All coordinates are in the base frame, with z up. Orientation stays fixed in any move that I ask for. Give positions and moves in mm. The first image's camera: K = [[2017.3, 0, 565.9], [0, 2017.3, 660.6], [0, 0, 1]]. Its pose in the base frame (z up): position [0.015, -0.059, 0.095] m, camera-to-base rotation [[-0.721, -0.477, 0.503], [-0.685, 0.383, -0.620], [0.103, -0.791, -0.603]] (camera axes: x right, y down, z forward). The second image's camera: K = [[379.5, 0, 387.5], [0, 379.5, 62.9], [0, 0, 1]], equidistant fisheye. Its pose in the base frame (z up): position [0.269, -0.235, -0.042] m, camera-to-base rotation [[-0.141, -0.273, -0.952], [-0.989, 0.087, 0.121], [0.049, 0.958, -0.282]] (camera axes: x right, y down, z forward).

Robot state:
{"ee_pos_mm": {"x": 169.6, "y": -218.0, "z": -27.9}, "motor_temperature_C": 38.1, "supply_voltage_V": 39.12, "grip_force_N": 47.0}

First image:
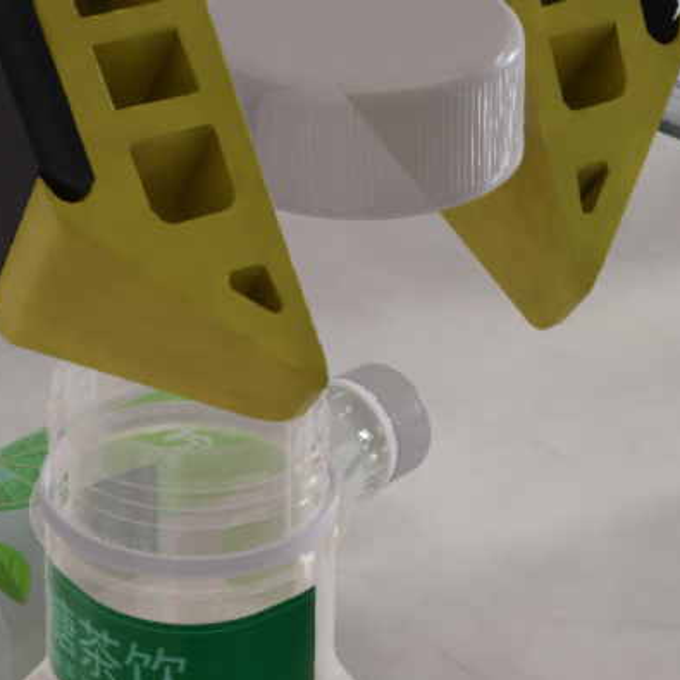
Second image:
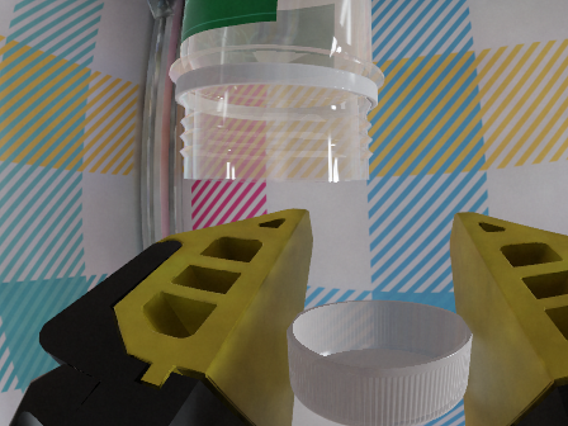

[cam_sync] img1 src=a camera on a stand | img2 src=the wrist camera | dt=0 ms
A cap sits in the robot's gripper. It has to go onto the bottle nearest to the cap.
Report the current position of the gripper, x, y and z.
{"x": 169.6, "y": -218.0, "z": -27.9}

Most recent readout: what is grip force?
47.0 N
